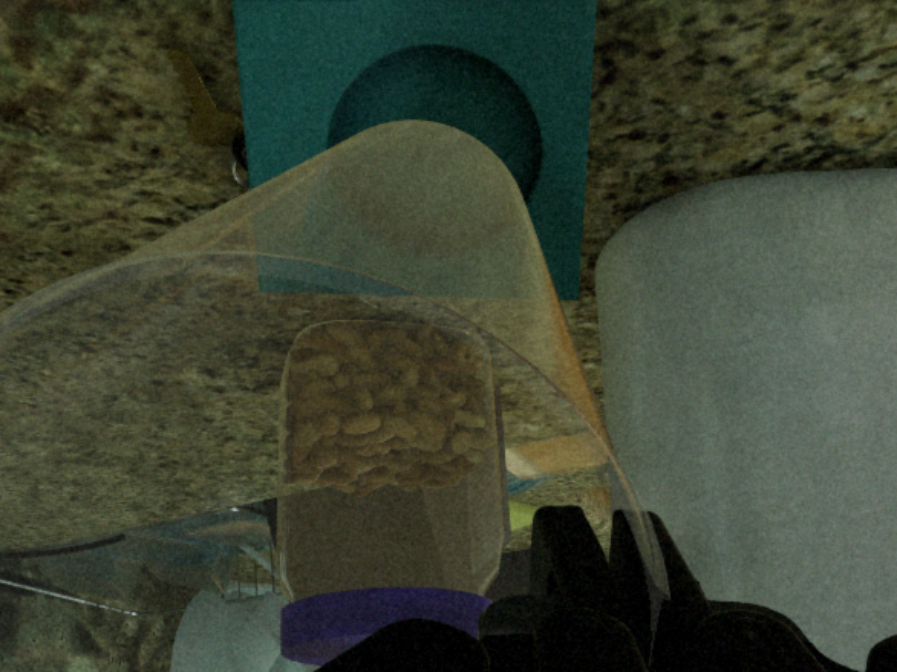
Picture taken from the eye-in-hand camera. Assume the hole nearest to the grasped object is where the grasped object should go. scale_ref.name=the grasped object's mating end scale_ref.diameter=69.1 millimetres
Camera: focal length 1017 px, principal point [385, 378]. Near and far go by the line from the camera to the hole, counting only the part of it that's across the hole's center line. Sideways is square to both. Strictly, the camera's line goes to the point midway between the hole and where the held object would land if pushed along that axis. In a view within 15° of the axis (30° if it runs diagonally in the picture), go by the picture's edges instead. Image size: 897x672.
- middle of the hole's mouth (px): [432, 157]
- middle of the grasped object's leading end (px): [416, 227]
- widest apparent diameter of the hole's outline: 218 px
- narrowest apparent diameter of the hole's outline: 212 px
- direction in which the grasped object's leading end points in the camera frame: [0.15, -0.45, 0.88]
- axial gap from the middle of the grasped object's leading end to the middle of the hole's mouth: 28 mm
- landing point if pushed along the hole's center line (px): [427, 199]
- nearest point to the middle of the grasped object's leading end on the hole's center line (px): [422, 182]
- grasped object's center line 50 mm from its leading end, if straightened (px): [392, 289]
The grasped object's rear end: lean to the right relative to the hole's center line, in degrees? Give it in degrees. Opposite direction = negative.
0
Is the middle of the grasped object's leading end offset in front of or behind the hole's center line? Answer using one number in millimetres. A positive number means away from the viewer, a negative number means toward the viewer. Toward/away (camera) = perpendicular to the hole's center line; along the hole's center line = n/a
14
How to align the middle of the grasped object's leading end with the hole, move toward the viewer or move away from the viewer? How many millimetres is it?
toward, 14 mm
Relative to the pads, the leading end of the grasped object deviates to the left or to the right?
right
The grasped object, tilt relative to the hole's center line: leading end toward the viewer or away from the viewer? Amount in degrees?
away, 1°
